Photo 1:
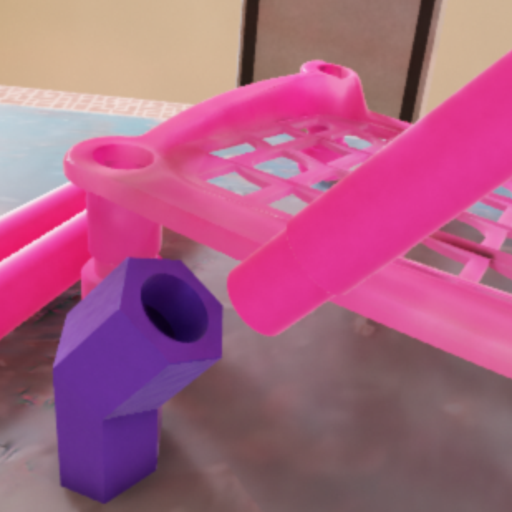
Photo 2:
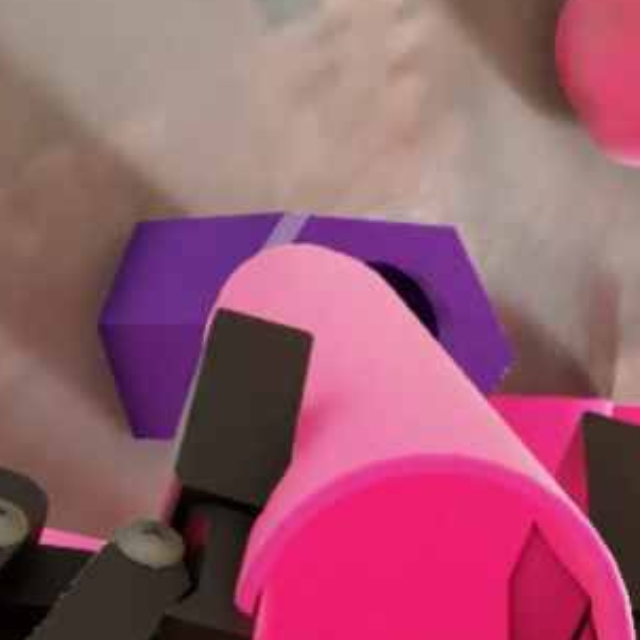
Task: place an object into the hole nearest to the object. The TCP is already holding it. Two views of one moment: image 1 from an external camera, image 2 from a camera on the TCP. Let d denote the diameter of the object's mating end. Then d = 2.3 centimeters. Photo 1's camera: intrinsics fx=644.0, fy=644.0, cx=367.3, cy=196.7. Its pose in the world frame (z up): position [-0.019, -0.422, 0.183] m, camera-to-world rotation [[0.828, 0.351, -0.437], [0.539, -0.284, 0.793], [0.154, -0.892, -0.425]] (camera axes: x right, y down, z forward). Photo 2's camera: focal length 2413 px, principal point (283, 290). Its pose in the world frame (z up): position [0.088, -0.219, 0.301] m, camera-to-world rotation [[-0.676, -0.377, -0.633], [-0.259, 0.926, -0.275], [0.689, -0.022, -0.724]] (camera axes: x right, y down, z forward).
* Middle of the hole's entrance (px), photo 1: (175, 307)
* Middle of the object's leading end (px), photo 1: (254, 302)
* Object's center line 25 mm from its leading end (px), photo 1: (320, 254)
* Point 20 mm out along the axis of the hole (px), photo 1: (218, 270)
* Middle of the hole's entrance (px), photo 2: (373, 347)
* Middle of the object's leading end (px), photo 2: (298, 329)
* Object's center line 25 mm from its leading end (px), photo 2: (308, 354)
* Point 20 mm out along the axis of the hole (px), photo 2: (394, 357)
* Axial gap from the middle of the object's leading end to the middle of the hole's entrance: 0.0235 m
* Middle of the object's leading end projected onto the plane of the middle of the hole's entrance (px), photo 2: (279, 319)
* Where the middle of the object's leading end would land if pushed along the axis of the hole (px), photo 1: (202, 345)

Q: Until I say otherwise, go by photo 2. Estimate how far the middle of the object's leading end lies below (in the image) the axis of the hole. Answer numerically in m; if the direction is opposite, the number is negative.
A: -0.0040

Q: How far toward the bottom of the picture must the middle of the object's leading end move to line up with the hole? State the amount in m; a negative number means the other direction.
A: +0.0040

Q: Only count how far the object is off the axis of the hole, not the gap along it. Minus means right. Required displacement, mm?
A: -13.4 mm

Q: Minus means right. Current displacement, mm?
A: 13.4 mm

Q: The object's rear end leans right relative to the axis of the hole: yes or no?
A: No

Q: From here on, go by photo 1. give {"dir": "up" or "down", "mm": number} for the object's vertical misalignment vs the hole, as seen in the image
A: {"dir": "down", "mm": 13.8}

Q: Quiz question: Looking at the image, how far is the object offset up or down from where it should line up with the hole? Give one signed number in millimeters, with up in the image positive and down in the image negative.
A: -13.8 mm
